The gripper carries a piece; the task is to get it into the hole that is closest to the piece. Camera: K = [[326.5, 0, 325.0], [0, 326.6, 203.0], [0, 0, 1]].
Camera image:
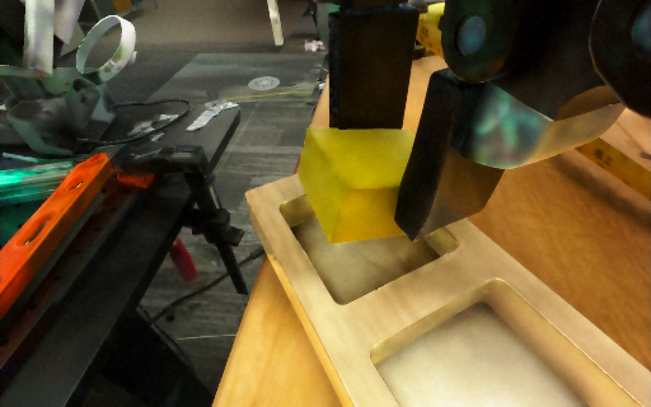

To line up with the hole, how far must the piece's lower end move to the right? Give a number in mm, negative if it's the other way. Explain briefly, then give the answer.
Bottom at (365, 202), hole at (363, 224)
Gap along the axis ≈ 6.9 mm
Pushed straight in, it lands at (364, 219)
Its miss has a component of 1.3 px to the right
Scale that way ≈ 3.46 px/mm
Offset = 1.3 / 3.46 = 0.4 mm
Final answer: -0.4
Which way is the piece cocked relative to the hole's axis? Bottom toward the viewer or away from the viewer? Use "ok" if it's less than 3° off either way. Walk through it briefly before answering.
Bottom at (365, 202)
10 mm back along its center line: (375, 172)
If it were straight, that would be at (367, 174)
The difference has a component of 3.2 px away from the viewer
At about 2.41 px/mm, that's 3.2 / 2.41 = 1.3 mm
Its top leans asin(1.3 / 10) = 7° that way, so its bottom points toward the viewer
Final answer: Toward
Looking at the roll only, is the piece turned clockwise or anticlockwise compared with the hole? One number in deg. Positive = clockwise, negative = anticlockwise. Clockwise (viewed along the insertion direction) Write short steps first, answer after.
Across its bottom, its midline runs from (311, 207) to (413, 199)
Matched to the hole, that would run from (314, 212) to (408, 194)
So it's rolled about 8° clockwise
Final answer: 8
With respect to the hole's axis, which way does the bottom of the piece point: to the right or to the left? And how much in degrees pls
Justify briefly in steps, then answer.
Bottom at (365, 202)
10 mm back along its center line: (375, 172)
If it were straight, that would be at (367, 174)
The difference has a component of 8.5 px to the right
At about 3.9 px/mm, that's 8.5 / 3.9 = 2.2 mm
Its top leans asin(2.2 / 10) = 13° that way, so its bottom points to the left
Final answer: 13° left
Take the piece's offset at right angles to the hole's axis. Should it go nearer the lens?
Yes
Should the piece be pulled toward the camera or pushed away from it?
pulled
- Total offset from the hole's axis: 1.9 mm
